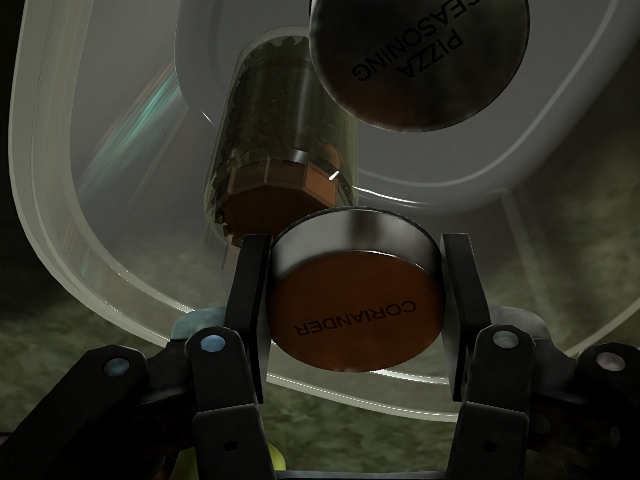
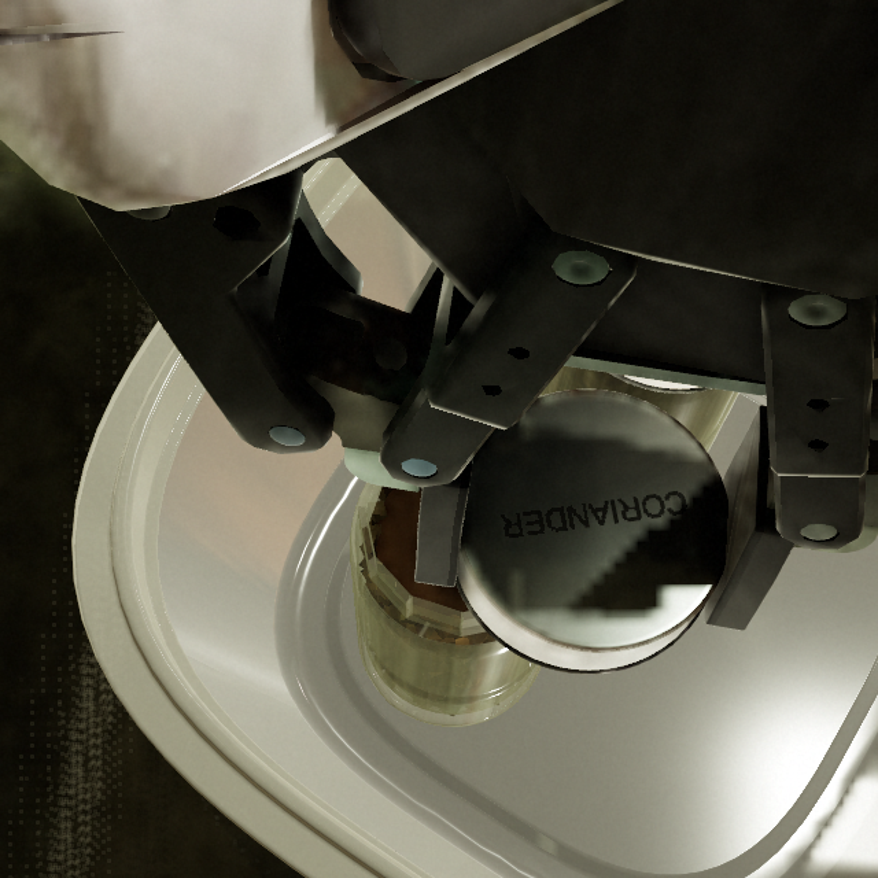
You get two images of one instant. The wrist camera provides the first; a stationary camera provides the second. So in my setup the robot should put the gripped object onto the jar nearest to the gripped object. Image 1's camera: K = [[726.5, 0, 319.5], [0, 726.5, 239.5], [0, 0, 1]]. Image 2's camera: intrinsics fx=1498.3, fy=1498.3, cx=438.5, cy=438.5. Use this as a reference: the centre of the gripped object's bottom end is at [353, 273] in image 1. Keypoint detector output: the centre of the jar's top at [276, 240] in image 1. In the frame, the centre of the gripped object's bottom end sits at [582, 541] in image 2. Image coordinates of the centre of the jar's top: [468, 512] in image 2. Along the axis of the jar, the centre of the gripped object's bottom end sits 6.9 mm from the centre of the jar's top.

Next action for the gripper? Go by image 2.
Move the gripped object 19.7 mm left and 2.7 mm away from the camera. Then guide it straight on.
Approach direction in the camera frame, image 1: [0.03, -0.66, 0.75]
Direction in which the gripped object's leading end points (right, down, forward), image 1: [0.02, -0.67, 0.74]
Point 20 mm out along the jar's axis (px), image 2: [473, 470]
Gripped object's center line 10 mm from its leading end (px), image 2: [589, 523]
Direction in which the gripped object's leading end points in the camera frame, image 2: [-0.03, 0.36, 0.93]
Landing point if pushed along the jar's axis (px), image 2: [577, 554]
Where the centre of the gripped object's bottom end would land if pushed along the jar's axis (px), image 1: [353, 254]
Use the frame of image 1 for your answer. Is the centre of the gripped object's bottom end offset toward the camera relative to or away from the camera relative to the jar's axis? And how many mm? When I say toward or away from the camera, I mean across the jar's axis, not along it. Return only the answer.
3.2 mm away
